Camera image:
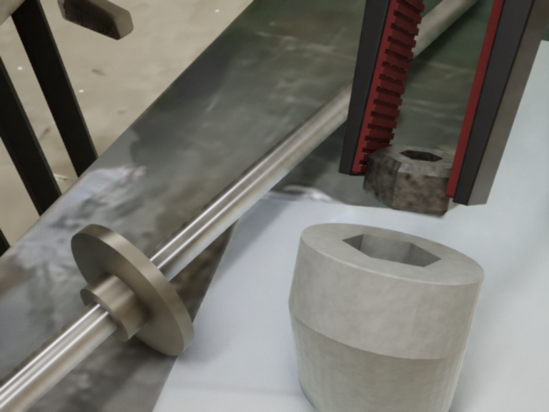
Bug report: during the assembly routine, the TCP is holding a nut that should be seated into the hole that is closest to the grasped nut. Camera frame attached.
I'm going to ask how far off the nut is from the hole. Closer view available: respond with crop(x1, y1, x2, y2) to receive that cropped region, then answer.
crop(300, 140, 500, 340)
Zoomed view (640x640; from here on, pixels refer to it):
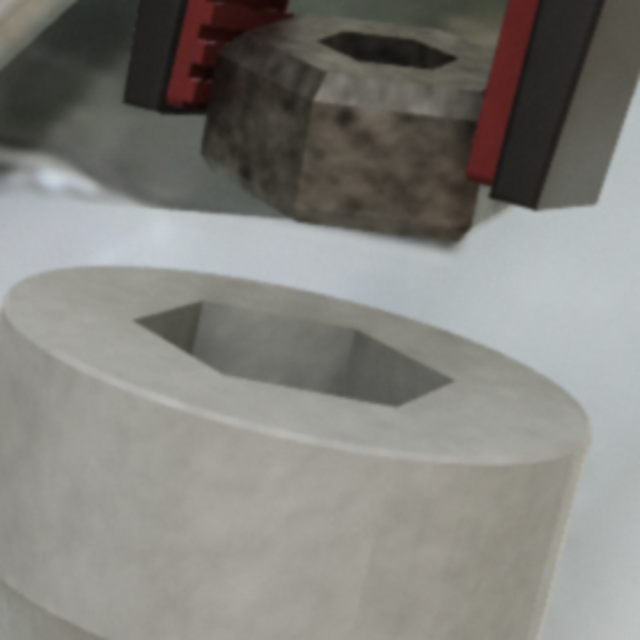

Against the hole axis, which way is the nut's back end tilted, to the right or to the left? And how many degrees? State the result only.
2 degrees left

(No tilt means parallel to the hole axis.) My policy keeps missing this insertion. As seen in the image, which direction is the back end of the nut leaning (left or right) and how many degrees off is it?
Left, 2 degrees

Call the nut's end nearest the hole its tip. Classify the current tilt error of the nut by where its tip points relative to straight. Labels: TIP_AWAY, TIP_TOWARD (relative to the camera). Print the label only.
TIP_AWAY

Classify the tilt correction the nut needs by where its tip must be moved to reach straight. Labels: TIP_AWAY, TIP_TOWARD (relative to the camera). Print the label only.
TIP_TOWARD

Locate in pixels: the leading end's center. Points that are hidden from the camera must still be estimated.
(361, 190)

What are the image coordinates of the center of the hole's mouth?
(293, 350)

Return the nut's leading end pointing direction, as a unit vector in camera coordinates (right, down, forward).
[-0.11, 0.94, 0.32]

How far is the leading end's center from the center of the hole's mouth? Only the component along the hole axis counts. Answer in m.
0.019 m

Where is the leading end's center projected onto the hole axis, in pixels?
(331, 182)

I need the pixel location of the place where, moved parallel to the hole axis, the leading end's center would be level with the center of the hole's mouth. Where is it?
(323, 360)
